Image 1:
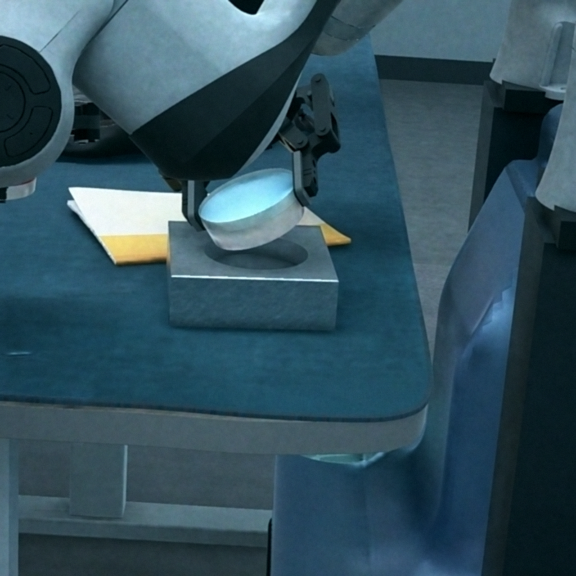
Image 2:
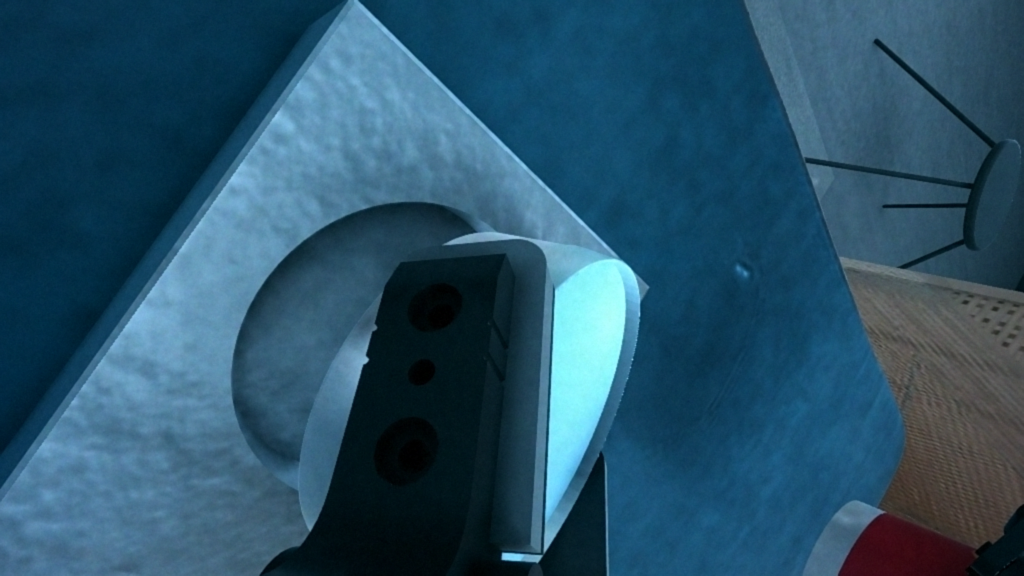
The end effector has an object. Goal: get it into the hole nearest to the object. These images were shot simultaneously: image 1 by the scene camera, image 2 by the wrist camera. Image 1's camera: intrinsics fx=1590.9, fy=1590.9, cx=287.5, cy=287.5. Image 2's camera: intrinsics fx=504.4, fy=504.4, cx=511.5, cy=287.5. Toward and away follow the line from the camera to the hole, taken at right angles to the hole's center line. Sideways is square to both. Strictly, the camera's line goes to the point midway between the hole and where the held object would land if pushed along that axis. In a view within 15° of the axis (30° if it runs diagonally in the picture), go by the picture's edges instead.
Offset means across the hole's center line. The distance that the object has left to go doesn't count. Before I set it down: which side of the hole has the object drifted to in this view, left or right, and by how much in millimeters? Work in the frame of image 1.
Right, 1.4 millimeters

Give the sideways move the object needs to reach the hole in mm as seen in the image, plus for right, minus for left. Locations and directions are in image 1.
-1.4 mm

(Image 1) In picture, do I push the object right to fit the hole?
No

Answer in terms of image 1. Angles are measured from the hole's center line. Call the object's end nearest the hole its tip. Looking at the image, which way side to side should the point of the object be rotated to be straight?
Left

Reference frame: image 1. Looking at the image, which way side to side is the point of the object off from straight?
Right

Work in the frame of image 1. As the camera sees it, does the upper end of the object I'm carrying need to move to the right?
Yes

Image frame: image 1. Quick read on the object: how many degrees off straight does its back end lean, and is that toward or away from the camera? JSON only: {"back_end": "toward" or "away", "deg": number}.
{"back_end": "toward", "deg": 8}

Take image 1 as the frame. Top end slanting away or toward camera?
toward

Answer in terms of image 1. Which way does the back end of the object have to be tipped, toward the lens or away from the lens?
Away from the lens
